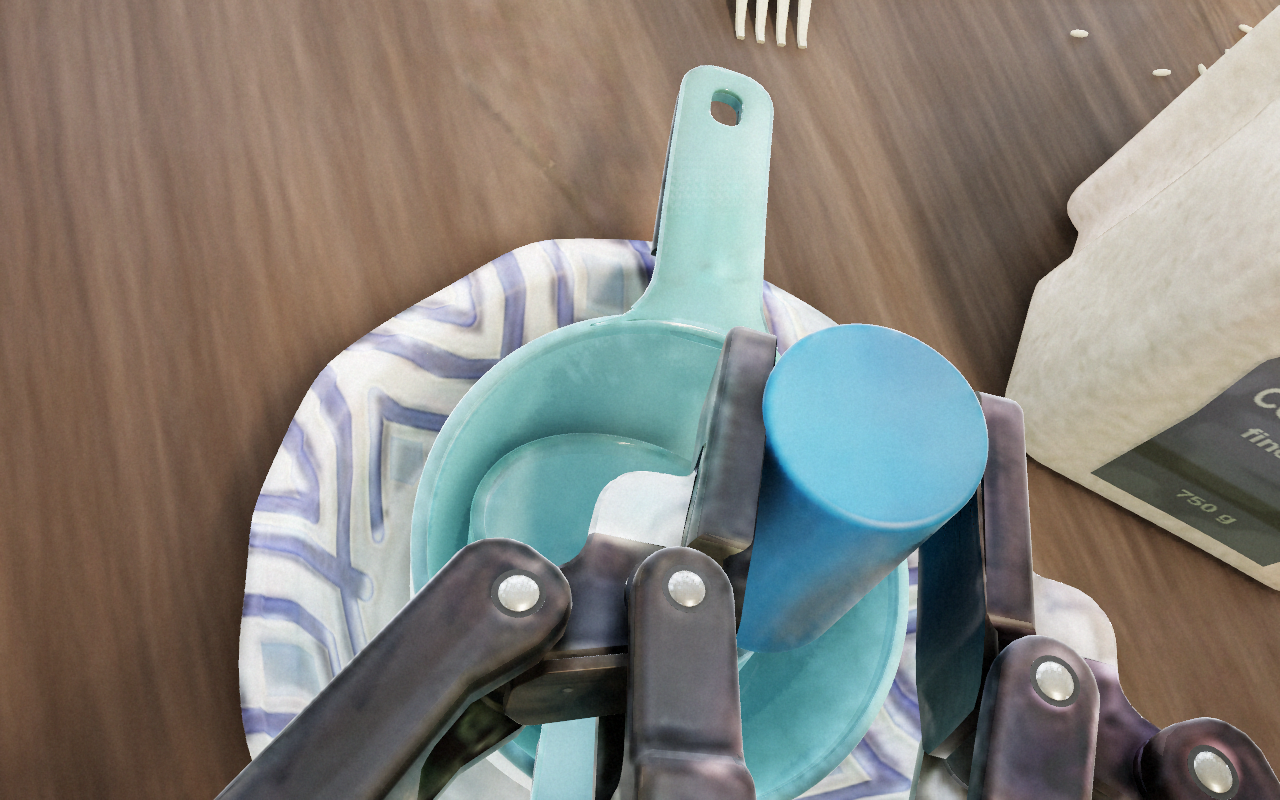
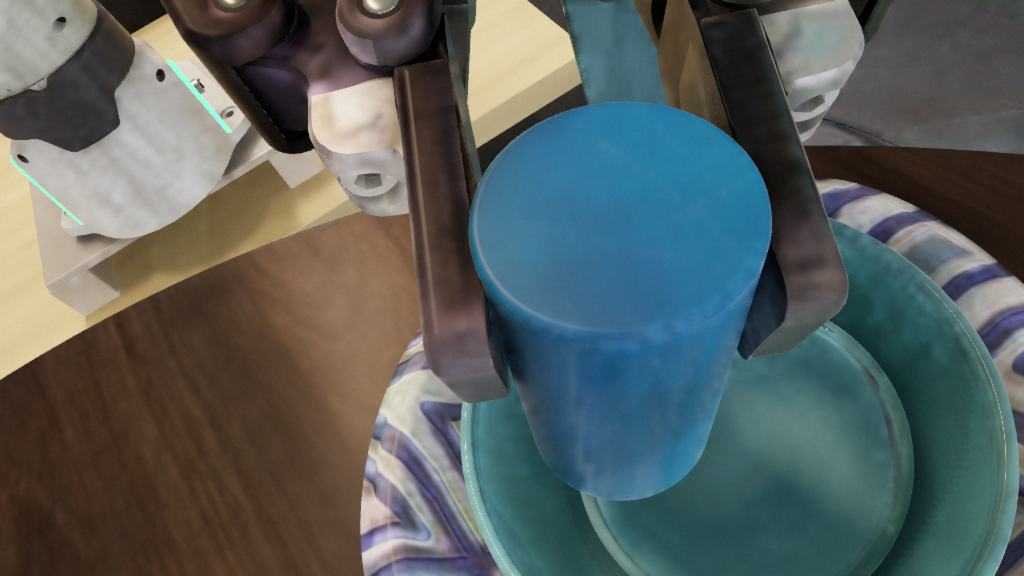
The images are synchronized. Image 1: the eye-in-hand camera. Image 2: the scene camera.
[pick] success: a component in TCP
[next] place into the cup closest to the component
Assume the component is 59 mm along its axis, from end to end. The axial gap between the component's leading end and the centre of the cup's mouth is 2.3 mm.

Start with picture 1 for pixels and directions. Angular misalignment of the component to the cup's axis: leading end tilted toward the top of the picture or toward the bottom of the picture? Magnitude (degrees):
down, 5°
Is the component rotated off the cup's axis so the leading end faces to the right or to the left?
right
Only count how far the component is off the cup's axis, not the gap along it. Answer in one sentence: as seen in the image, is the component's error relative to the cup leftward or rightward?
Its error is rightward.
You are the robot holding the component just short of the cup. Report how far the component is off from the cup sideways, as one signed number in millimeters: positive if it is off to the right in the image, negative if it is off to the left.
+14.7 mm
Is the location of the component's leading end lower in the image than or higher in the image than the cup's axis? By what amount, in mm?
lower, 3.3 mm
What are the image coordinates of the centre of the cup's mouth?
(676, 548)
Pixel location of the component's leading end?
(761, 569)
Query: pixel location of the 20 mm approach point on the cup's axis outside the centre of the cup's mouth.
(713, 515)
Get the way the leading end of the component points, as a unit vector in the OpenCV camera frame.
[-0.17, 0.46, 0.87]
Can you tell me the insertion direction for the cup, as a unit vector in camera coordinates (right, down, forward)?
[-0.26, 0.38, 0.89]
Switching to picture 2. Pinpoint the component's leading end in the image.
(618, 414)
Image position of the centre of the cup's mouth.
(705, 401)
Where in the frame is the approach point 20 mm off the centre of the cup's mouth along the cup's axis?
(702, 348)
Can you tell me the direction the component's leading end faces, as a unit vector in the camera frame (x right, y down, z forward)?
[0.14, 0.51, 0.85]
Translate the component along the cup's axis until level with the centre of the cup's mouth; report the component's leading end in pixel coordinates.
(620, 419)
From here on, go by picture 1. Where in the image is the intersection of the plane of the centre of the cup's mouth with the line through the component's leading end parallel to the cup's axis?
(756, 572)
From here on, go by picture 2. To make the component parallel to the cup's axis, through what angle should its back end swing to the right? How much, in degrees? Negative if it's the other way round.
-6
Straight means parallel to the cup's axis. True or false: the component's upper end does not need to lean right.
true
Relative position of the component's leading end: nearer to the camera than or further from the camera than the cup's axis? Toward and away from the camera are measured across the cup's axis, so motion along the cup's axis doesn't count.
nearer
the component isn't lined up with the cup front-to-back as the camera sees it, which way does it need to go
back, away from the camera
